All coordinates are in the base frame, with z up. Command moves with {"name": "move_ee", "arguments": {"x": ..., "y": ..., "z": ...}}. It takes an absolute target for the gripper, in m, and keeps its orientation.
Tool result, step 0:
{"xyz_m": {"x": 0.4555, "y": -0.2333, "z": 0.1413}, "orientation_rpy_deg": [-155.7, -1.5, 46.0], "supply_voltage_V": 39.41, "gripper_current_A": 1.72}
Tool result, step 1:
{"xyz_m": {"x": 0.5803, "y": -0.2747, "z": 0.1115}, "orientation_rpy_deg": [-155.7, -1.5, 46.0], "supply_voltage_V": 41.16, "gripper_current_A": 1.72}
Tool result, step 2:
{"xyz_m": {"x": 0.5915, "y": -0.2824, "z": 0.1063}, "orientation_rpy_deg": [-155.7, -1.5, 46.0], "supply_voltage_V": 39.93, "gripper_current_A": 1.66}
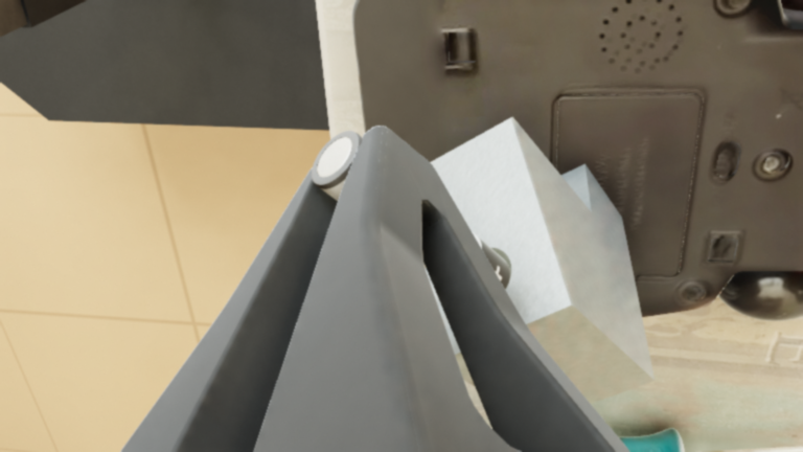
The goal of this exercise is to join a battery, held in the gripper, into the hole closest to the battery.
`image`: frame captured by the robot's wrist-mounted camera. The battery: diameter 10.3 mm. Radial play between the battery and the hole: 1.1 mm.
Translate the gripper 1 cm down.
{"name": "move_ee", "arguments": {"x": 0.5915, "y": -0.2824, "z": 0.0963}}
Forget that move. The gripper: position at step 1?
{"x": 0.5803, "y": -0.2747, "z": 0.1115}
